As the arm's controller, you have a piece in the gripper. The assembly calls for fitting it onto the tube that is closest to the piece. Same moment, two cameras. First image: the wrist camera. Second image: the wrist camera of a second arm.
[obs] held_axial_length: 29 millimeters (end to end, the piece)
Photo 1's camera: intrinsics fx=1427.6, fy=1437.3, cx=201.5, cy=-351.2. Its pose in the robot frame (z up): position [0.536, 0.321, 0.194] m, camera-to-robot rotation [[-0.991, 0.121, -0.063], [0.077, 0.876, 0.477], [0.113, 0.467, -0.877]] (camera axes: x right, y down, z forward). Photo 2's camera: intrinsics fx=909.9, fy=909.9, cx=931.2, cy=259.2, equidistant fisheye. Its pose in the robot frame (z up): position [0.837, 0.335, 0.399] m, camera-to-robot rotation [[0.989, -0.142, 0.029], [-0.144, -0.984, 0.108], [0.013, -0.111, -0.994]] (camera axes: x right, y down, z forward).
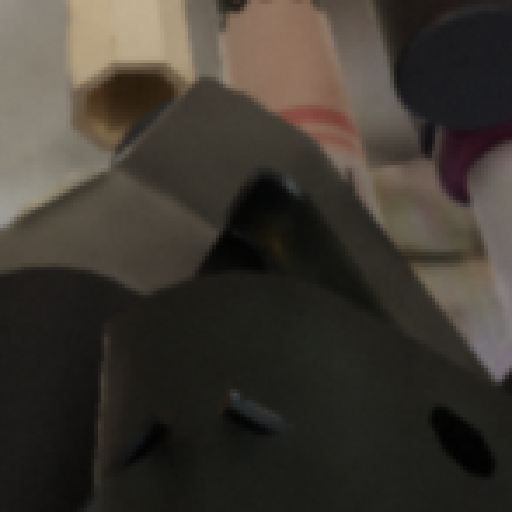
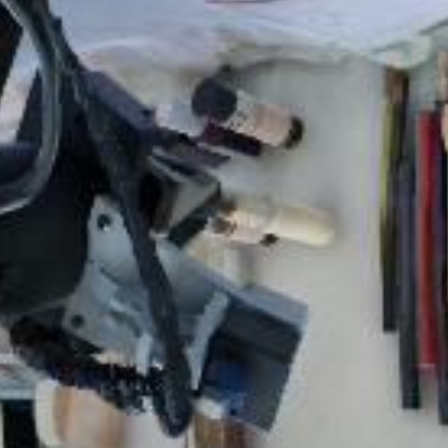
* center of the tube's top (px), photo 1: [133, 107]
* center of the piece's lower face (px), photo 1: [190, 152]
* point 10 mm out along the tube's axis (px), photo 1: [140, 180]
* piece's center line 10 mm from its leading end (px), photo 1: [221, 223]
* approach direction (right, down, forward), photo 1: [-0.11, -0.47, 0.88]
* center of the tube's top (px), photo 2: [227, 204]
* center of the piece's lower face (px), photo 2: [212, 198]
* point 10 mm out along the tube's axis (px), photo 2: [213, 200]
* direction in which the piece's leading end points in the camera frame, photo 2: [0.19, 0.07, 0.98]
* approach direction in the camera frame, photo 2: [-0.01, 0.11, 0.99]
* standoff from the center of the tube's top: 4.6 mm
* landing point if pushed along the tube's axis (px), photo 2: [219, 200]
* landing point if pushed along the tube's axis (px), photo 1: [186, 120]

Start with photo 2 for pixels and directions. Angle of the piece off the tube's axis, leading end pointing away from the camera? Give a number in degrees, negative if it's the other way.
-11

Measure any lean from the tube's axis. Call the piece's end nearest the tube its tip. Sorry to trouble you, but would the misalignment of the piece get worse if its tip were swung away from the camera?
No

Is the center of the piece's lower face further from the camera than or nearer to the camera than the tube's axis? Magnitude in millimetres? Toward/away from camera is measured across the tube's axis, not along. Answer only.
6.2 mm further

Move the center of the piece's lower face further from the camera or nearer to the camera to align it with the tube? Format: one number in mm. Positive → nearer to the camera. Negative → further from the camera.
+6.2

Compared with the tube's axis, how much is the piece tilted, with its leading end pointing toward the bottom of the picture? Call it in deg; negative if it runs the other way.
-5

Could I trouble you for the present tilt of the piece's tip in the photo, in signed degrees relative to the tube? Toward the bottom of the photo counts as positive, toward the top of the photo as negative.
-5°

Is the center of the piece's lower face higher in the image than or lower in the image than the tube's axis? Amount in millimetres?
0.9 mm higher

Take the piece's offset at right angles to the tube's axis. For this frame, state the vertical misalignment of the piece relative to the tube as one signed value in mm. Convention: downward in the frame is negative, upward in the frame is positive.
+0.9 mm
